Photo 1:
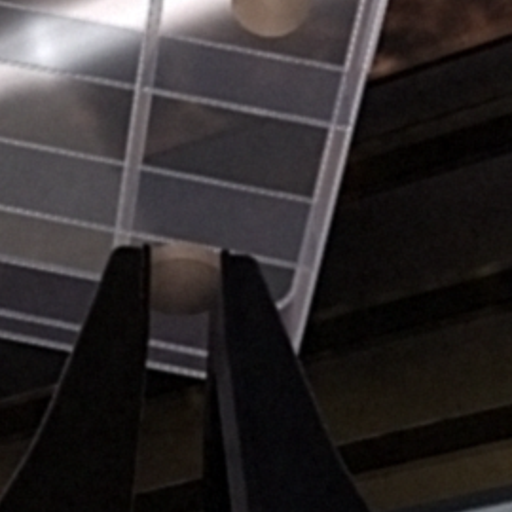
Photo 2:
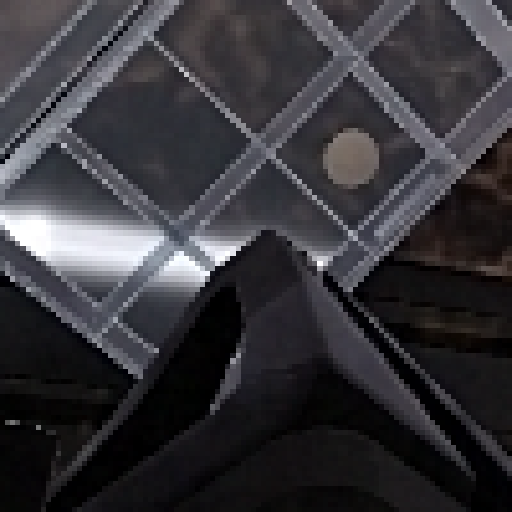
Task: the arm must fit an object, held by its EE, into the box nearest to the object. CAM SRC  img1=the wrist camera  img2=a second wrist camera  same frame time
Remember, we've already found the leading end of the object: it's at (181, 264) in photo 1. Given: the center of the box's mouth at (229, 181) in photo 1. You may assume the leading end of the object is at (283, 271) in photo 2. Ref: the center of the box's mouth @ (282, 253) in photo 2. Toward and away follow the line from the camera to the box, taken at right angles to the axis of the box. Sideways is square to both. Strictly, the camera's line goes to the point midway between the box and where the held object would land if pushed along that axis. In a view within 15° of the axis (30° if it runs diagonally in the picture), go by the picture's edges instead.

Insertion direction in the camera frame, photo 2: [-0.22, -0.30, 0.93]
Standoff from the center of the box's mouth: 22.1 mm
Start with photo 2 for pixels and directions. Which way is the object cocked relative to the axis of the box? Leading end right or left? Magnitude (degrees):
Right, 12°
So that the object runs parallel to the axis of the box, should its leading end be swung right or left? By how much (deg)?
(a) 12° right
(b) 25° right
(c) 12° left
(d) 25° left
c
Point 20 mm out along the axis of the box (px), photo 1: (214, 259)
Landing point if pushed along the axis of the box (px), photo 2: (266, 241)
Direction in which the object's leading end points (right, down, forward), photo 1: [0.00, -0.69, 0.72]
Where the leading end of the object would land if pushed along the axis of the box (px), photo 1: (202, 178)
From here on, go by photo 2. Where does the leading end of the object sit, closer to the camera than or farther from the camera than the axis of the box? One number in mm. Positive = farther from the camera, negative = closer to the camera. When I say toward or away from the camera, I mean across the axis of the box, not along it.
-3.8
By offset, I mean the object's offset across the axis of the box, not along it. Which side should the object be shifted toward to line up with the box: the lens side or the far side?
the far side
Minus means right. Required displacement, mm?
-1.5 mm
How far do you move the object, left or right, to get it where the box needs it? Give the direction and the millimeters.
1.5 mm right
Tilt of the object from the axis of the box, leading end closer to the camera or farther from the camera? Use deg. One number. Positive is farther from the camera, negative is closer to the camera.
-13
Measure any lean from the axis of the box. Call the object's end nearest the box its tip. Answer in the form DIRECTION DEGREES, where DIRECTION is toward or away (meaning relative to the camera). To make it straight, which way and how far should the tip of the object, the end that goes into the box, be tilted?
away 13
